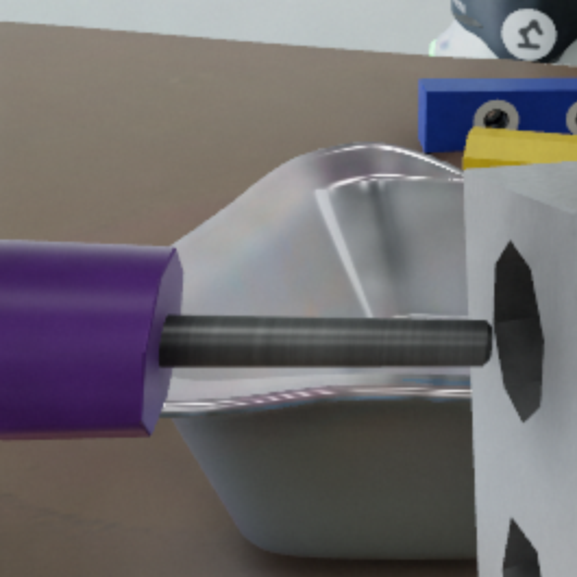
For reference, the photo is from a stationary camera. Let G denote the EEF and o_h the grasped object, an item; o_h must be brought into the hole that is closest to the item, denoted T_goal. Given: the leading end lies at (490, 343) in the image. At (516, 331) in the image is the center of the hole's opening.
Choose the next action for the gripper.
Swing the item's tail end 10° down in the image and 7° towards the camera, pivoting on its leading end. Shift the item 0.10 cm up in the image. Then guide it straight in.

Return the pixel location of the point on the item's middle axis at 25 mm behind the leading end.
(272, 341)

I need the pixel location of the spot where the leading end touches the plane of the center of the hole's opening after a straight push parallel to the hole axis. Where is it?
(516, 339)

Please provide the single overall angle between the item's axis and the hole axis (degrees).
12
